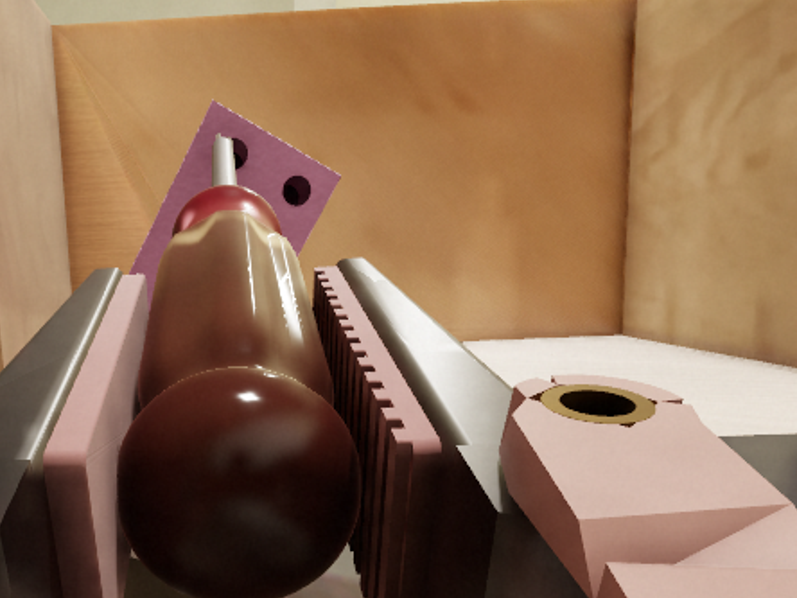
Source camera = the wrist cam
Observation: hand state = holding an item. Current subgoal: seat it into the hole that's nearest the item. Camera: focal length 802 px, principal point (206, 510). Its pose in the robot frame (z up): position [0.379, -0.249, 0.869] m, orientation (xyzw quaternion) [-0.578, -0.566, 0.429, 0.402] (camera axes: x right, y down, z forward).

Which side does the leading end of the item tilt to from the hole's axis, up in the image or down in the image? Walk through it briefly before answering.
Leading end at (222, 142)
50 mm back along its center line: (223, 179)
If it were straight, that would be at (224, 114)
The difference has a component of 63.9 px down in the image
At about 4.69 px/mm, that's 63.9 / 4.69 = 13.6 mm
Its rear end leans asin(13.6 / 50) = 16° that way, so its leading end points up in the image
=> up

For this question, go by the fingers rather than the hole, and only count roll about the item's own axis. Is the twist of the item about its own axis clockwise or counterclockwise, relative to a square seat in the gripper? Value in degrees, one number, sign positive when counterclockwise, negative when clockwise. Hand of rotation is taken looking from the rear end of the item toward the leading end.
-20

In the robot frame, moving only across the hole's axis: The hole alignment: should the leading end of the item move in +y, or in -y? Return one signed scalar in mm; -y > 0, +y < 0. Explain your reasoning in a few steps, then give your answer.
Move right ≈ 3.6 mm, along [0.00, 1.00, -0.04]
Move down in the image ≈ 1.5 mm, along [0.00, -0.04, -1.00]
y: 3.6 × 1.0 + 1.5 × -0.04 = 3.5 mm
=> -3.5

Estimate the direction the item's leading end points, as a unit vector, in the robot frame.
[-0.96, 0.01, 0.27]

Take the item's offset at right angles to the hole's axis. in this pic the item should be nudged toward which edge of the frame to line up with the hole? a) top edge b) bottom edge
b

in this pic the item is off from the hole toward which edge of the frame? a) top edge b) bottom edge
a

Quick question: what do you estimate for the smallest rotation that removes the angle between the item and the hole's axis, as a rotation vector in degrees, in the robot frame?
[0, -16, 1]

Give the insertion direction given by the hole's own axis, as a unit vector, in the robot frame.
[-1.00, 0.00, 0.00]

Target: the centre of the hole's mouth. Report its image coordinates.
(233, 153)

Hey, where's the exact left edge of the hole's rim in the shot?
(218, 153)

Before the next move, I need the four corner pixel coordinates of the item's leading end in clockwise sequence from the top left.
(216, 131), (232, 136), (227, 153), (211, 148)

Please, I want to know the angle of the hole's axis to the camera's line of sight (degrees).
6 degrees

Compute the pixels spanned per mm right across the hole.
3.3

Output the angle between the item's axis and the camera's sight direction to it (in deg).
9 degrees

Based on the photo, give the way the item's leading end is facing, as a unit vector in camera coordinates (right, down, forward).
[0.01, -0.56, 0.83]

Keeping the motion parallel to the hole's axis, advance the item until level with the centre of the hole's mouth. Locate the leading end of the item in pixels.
(221, 148)
